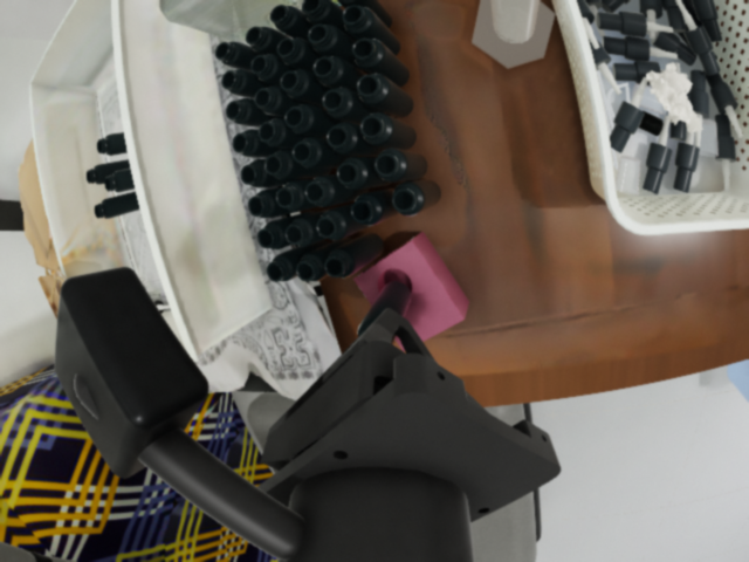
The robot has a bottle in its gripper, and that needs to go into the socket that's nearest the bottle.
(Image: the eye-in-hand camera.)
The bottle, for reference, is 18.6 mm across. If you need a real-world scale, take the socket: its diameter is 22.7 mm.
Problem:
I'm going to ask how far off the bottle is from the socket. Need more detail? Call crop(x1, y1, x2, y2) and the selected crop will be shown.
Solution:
crop(340, 240, 460, 360)
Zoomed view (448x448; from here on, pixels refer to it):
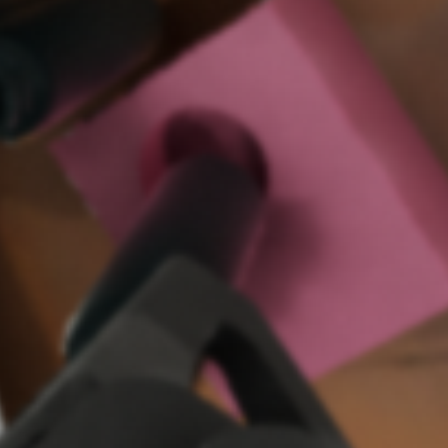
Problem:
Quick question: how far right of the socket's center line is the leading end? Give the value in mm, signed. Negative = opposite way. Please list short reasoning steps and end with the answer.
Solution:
Leading end at (210, 206), socket at (202, 172)
Gap along the axis ≈ 5.2 mm
Pushed straight in, it lands at (218, 196)
Its miss has a component of 16.6 px right
Scale that way ≈ 5.74 px/mm
Offset = 16.6 / 5.74 = 2.9 mm
So: +2.9
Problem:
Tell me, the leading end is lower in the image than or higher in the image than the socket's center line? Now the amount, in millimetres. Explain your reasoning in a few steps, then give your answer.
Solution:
Leading end at (210, 206), socket at (202, 172)
Gap along the axis ≈ 5.2 mm
Pushed straight in, it lands at (218, 196)
Its miss has a component of 22.4 px down in the image
Scale that way ≈ 5.62 px/mm
Offset = 22.4 / 5.62 = 4.0 mm
So: lower, 4.0 mm
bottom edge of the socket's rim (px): (201, 236)
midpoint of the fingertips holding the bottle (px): (164, 329)
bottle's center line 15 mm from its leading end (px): (191, 242)
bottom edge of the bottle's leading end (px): (209, 258)
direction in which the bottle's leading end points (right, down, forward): [0.25, -0.34, 0.91]
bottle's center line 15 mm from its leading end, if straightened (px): (183, 237)
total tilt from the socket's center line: 6°
